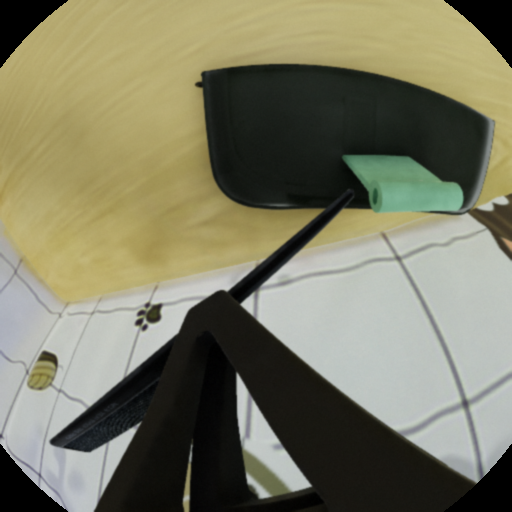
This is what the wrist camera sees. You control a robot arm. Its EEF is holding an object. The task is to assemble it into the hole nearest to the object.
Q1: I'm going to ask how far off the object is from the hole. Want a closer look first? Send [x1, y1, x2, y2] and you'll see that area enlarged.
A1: [290, 120, 430, 260]
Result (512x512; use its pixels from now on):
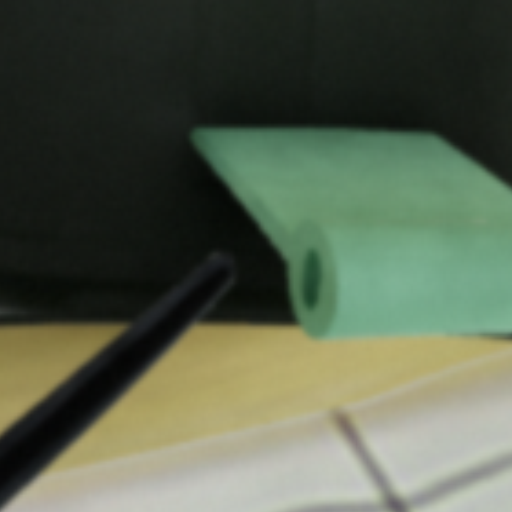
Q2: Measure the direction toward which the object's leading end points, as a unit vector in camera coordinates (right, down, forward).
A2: [0.76, -0.64, 0.16]
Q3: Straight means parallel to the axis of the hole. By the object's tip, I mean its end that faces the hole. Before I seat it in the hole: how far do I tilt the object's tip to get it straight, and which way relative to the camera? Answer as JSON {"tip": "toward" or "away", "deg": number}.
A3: {"tip": "toward", "deg": 26}
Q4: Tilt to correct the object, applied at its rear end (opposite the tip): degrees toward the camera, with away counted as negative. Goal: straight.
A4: -26°
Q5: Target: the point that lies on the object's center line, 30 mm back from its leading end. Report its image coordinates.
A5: [43, 430]
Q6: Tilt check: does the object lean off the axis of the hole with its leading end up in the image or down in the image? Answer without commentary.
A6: up
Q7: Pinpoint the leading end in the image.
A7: [230, 262]
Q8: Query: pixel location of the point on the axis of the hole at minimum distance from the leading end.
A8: [236, 282]
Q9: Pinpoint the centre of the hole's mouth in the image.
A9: [311, 279]
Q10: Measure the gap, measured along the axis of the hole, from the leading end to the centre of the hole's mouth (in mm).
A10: 9.1 mm
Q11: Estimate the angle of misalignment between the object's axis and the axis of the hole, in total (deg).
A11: 38°
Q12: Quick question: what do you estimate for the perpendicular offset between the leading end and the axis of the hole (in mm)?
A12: 2.6 mm
